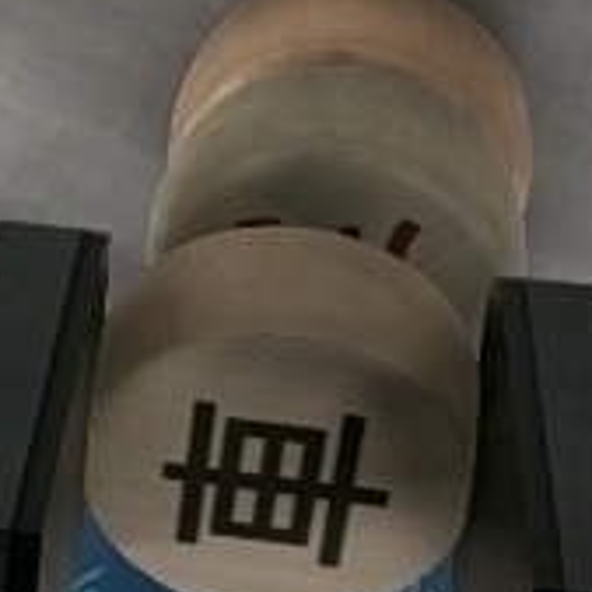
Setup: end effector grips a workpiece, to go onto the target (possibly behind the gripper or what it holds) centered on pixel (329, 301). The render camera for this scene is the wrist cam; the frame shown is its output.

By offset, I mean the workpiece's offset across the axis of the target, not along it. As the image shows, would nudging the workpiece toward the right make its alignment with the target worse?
No
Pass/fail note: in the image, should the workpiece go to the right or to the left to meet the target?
To the right
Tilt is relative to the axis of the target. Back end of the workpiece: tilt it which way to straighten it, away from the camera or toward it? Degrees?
Toward the camera, 1.9°
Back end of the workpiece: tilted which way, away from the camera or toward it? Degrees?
Away from the camera, 1.9°
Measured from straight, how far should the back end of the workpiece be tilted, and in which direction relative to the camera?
1.9°, toward the camera
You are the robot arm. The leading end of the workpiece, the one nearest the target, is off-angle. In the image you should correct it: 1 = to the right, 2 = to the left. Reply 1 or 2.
1
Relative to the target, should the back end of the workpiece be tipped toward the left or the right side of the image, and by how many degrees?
Toward the left side, 2.5 degrees
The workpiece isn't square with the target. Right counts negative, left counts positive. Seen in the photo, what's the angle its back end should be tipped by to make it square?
2.5°
